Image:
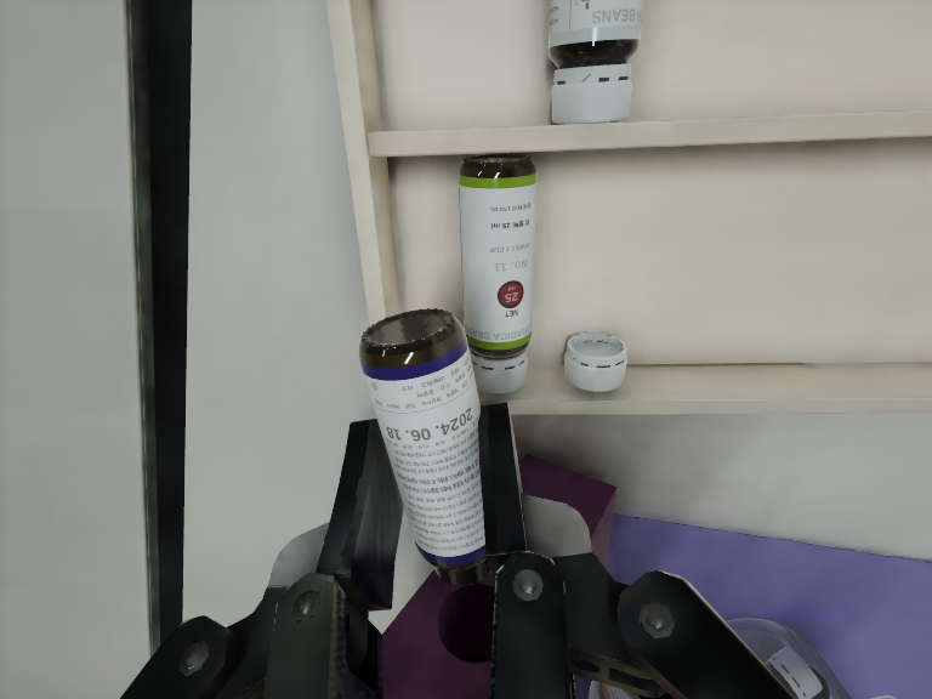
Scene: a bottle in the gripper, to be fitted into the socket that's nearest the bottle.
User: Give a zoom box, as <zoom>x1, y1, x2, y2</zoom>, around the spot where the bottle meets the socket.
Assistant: <zoom>260, 199, 760, 699</zoom>
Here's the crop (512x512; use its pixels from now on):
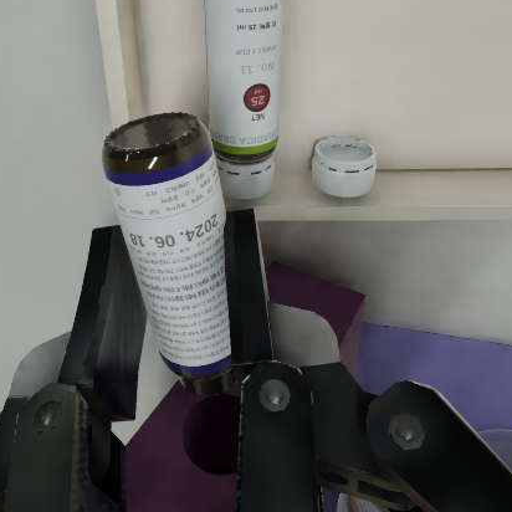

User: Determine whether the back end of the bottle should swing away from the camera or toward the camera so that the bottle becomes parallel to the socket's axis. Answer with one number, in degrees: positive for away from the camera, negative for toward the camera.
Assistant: -4

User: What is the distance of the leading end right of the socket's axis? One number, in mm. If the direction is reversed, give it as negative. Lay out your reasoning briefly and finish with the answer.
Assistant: Leading end at (211,366), socket at (222,431)
Gap along the axis ≈ 30.3 mm
Pushed straight in, it lands at (215,435)
Its miss has a component of 7.7 px left
Scale that way ≈ 3.33 px/mm
Offset = 7.7 / 3.33 = 2.3 mm
=> -2.3

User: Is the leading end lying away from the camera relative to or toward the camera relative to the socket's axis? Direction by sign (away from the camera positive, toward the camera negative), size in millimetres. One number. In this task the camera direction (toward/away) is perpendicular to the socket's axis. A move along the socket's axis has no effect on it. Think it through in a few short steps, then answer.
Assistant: Leading end at (211,366), socket at (222,431)
Gap along the axis ≈ 30.3 mm
Pushed straight in, it lands at (215,435)
Its miss has a component of 3.3 px toward the camera
Scale that way ≈ 3.22 px/mm
Offset = 3.3 / 3.22 = 1.0 mm
=> -1.0

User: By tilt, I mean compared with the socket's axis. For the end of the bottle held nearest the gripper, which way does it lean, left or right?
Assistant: left

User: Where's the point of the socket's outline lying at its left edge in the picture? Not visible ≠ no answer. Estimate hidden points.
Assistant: (181,434)

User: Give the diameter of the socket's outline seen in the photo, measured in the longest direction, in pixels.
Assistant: 83 px

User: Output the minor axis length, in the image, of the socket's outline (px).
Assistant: 80 px
